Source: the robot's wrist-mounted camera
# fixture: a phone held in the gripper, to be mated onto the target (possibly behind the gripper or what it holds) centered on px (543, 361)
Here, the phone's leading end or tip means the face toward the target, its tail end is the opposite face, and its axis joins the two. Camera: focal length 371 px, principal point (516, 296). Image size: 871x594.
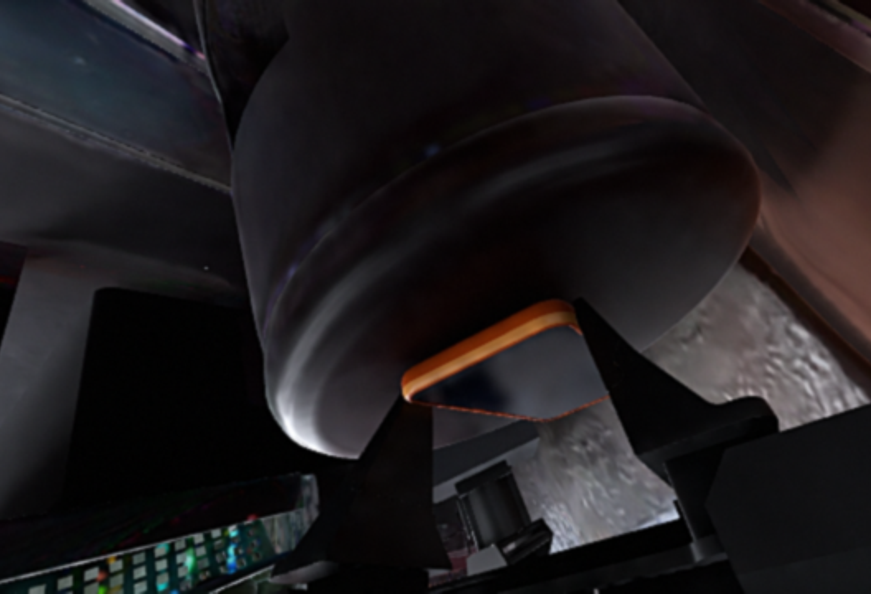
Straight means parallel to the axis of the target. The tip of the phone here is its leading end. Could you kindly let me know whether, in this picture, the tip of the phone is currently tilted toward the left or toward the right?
The tip is tilted toward the right.

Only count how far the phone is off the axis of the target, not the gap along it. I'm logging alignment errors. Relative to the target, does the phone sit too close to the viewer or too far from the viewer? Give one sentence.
It sits too close to the viewer.

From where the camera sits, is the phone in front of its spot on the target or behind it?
in front
